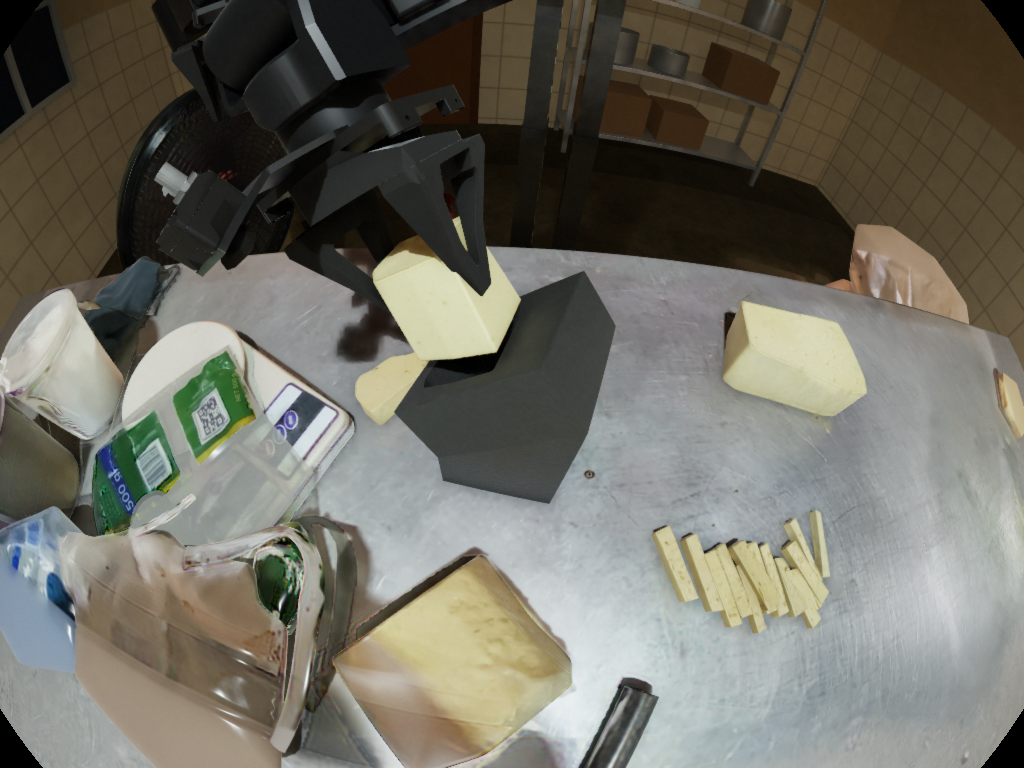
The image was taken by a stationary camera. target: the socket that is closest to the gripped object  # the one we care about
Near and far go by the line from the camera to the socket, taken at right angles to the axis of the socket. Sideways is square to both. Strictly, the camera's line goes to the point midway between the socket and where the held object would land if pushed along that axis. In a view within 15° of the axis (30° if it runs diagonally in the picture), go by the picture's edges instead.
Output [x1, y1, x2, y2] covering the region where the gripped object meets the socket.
[320, 200, 550, 430]
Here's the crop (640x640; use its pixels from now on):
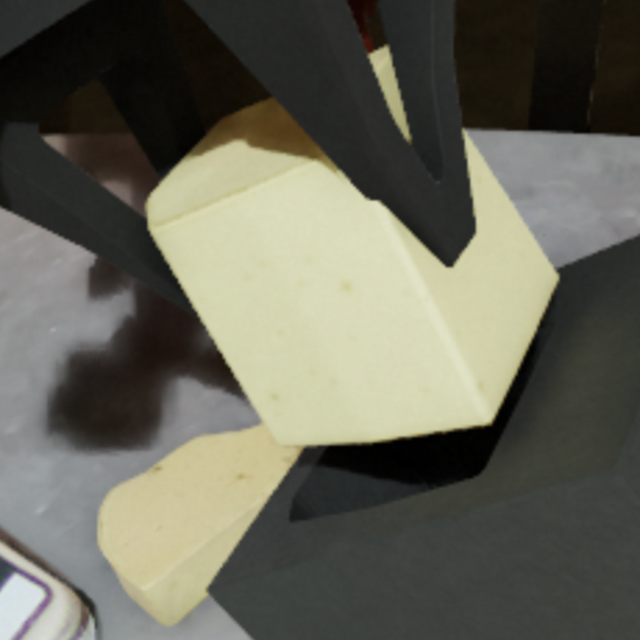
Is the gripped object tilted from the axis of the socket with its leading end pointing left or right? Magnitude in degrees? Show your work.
Leading end at [409, 372]
50 mm back along its center line: [289, 171]
If it were straight, that would be at [263, 183]
The difference has a component of 26.9 px right
At about 5.14 px/mm, that's 26.9 / 5.14 = 5.2 mm
Its rear end leans asin(5.2 / 50) = 6° that way, so its leading end points left
Answer: left, 6°
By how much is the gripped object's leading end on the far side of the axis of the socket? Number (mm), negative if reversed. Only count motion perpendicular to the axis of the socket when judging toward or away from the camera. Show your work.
Leading end at [409, 372], socket at [410, 431]
Gap along the axis ≈ 9.5 mm
Pushed straight in, it lands at [435, 405]
Its miss has a component of 5.6 px away from the camera
Scale that way ≈ 1.61 px/mm
Offset = 5.6 / 1.61 = 3.5 mm
Answer: 3.5
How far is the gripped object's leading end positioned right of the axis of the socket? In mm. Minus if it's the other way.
7.4
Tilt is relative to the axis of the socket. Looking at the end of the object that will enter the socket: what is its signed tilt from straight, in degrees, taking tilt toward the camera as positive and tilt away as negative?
-7°
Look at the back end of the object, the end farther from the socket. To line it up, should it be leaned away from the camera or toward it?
Away
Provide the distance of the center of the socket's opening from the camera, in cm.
24.4 cm
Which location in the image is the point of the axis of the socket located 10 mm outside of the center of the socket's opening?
[382, 396]
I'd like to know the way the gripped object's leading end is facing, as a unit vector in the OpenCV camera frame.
[0.42, 0.72, 0.55]
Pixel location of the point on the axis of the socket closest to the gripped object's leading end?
[384, 398]
